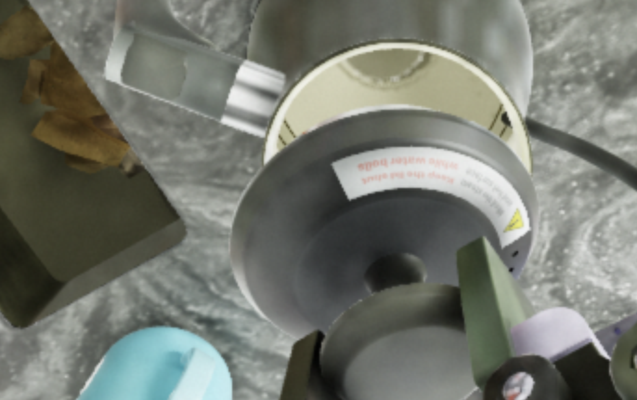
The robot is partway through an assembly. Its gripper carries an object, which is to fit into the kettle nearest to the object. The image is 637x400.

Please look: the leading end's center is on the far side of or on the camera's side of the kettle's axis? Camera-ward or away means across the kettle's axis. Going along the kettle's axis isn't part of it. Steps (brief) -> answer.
Leading end at [381, 209], kettle at [396, 173]
Gap along the axis ≈ 14.1 mm
Pushed straight in, it lands at [381, 186]
Its miss has a component of 13.1 px away from the camera
Scale that way ≈ 3.12 px/mm
Offset = 13.1 / 3.12 = 4.2 mm
=> Far side

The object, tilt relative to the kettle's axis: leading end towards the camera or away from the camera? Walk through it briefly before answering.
If it were straight, the object would be seen about 27° from end-on
It's seen about 44° from end-on
Its back end leans 44 - 27 = 17° away from the camera, so its leading end points towards the camera
=> Towards
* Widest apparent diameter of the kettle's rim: 254 px
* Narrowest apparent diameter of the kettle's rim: 235 px
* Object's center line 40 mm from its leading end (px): [409, 341]
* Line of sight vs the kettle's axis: 24°
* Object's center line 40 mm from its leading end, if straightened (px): [382, 302]
